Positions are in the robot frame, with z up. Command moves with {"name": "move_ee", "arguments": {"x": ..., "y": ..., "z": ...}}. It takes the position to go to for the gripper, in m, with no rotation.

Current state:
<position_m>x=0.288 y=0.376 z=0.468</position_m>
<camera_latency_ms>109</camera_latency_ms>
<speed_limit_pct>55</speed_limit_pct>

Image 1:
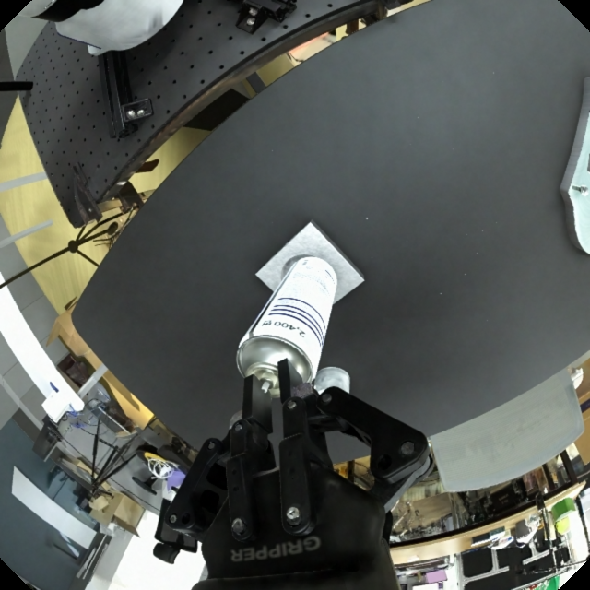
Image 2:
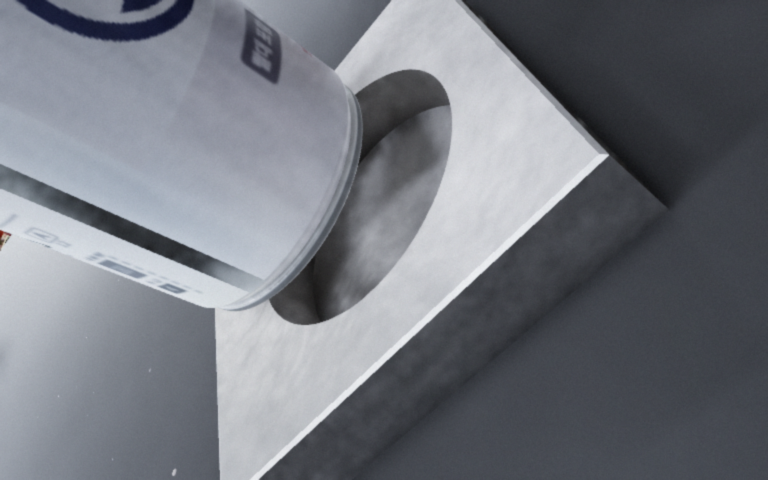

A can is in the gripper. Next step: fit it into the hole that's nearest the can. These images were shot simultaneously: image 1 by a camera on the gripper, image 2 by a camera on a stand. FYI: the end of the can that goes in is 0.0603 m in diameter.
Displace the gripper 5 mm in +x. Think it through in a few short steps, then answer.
Now at x=0.288 y=0.376 z=0.468
Move by x=0.005 y=0.000 z=0.000
x: 0.288 + 0.005 = 0.293
y: 0.376 + 0.000 = 0.376
z: 0.468 + 0.000 = 0.468
Final answer: {"name": "move_ee", "arguments": {"x": 0.293, "y": 0.376, "z": 0.468}}
